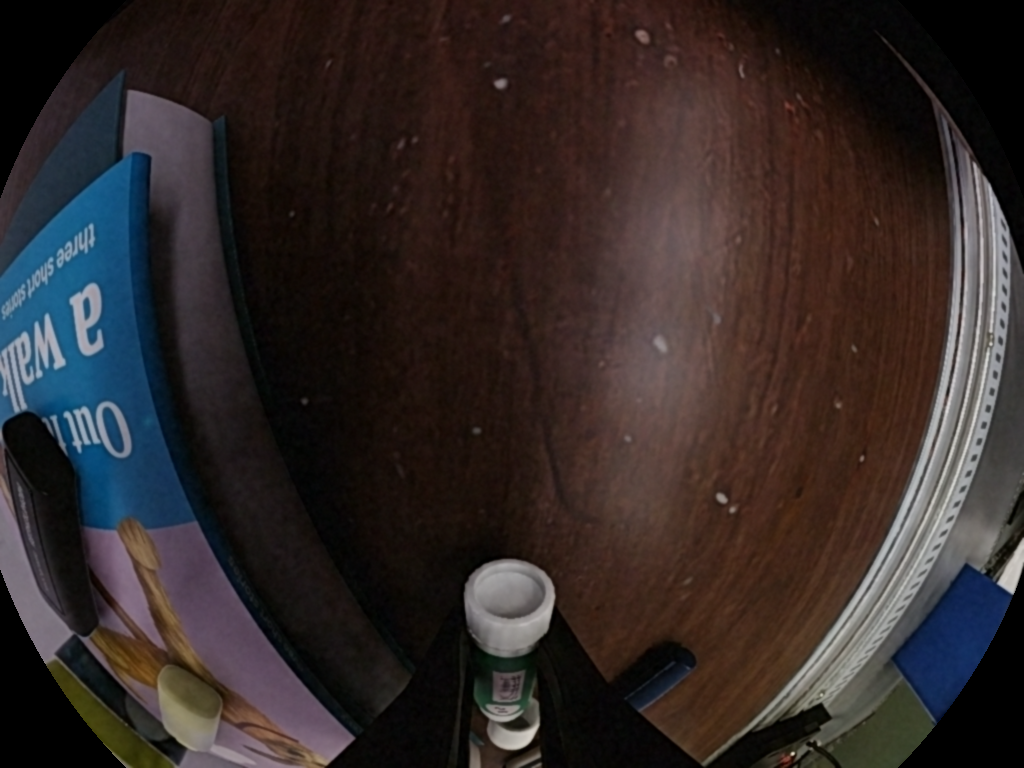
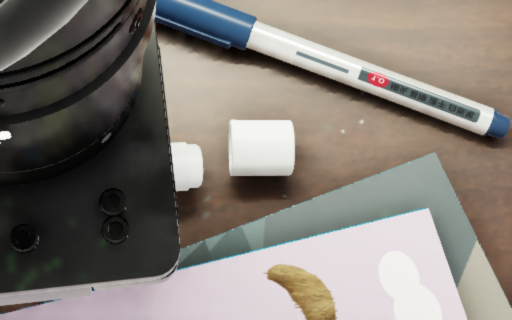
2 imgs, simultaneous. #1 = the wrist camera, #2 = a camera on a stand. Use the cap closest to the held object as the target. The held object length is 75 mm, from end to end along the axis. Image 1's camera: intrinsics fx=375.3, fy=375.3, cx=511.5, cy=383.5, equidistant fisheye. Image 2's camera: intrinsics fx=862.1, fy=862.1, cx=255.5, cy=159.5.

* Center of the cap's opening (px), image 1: [517, 711]
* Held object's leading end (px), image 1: [502, 704]
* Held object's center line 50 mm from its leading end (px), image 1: [506, 644]
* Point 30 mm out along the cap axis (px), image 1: [529, 674]
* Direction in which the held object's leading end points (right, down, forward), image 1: [-0.04, 0.93, 0.37]
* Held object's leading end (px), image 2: [199, 165]
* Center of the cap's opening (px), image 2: [230, 147]
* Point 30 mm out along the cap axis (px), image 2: [143, 148]
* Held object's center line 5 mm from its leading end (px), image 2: [184, 166]
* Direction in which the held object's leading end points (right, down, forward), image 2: [0.97, -0.05, 0.25]
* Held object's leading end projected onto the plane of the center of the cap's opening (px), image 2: [231, 165]
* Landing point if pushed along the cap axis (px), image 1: [498, 716]
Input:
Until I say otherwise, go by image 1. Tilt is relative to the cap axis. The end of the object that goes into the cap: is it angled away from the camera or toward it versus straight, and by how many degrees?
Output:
Away from the camera, 10°
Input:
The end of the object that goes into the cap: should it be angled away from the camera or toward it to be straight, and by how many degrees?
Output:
Toward the camera, 10°
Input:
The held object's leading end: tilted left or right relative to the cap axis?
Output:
Right
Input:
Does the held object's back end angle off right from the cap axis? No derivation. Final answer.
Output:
No
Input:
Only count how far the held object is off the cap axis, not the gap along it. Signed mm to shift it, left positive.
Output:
-6.1 mm
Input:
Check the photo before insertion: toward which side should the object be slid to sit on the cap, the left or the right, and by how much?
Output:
The right, 6.1 mm
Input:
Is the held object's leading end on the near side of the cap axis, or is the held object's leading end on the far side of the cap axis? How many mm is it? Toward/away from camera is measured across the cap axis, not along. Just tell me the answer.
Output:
Near side, 4.2 mm
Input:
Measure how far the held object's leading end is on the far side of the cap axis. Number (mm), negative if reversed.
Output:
-4.2
